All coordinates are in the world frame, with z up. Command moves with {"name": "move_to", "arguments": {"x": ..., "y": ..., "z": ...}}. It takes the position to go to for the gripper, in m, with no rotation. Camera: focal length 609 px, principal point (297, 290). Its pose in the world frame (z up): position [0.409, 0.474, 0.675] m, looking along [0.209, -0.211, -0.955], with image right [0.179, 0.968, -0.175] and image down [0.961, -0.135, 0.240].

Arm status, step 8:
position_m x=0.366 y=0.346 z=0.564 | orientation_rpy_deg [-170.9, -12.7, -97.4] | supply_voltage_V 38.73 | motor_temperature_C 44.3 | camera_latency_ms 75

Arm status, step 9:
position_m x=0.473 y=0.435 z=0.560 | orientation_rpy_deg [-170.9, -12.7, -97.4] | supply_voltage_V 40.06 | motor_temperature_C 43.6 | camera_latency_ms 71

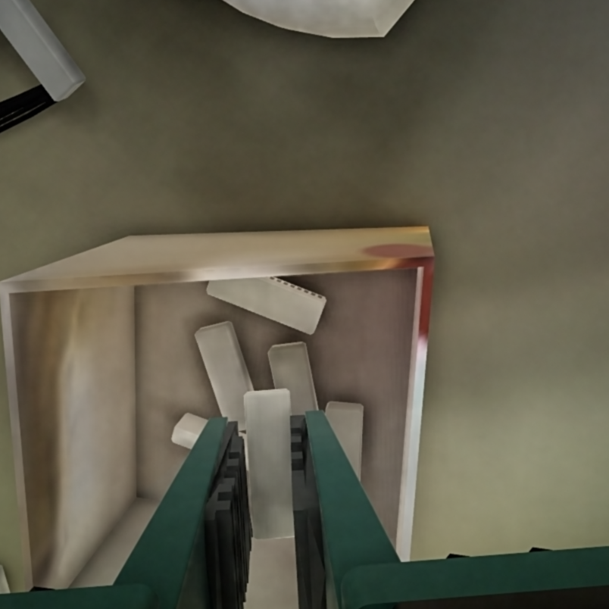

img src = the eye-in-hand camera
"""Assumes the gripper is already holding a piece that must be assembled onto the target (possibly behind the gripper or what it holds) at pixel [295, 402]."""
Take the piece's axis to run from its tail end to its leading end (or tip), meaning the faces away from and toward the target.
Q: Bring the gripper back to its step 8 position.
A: {"name": "move_to", "arguments": {"x": 0.366, "y": 0.346, "z": 0.564}}
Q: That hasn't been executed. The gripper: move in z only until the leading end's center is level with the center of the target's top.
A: {"name": "move_to", "arguments": {"x": 0.473, "y": 0.435, "z": 0.526}}
